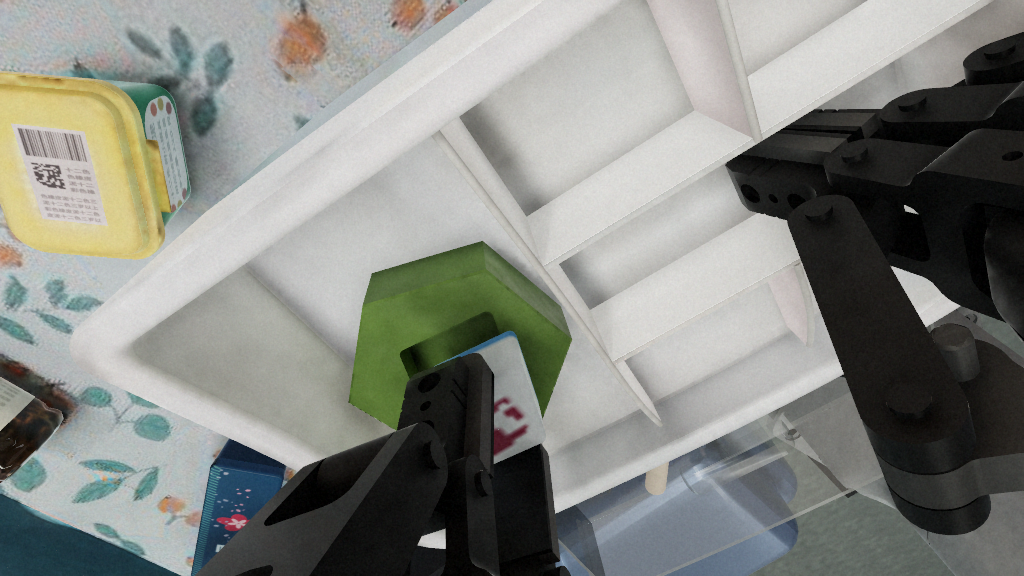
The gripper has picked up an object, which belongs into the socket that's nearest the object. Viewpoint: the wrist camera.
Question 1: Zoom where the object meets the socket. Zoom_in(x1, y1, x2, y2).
zoom_in(380, 270, 680, 570)
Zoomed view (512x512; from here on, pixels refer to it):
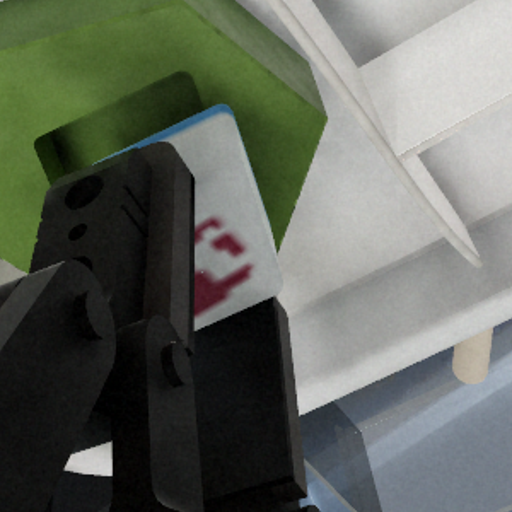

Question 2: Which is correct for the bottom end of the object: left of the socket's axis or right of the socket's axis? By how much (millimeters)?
right, 7 mm

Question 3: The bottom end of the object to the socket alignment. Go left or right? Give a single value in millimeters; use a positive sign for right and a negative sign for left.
-7

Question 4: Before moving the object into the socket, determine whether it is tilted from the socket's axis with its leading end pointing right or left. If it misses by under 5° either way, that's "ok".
ok

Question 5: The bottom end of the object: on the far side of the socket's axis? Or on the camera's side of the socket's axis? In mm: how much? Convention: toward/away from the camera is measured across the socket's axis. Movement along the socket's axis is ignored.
far side, 4 mm

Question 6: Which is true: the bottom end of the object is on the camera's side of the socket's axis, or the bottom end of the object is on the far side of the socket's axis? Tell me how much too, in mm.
far side, 4 mm
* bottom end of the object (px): (175, 196)
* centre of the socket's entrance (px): (135, 174)
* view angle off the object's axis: 39°
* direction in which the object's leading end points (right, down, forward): [-0.11, -0.48, 0.87]
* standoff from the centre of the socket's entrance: 1 mm
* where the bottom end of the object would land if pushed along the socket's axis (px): (175, 191)
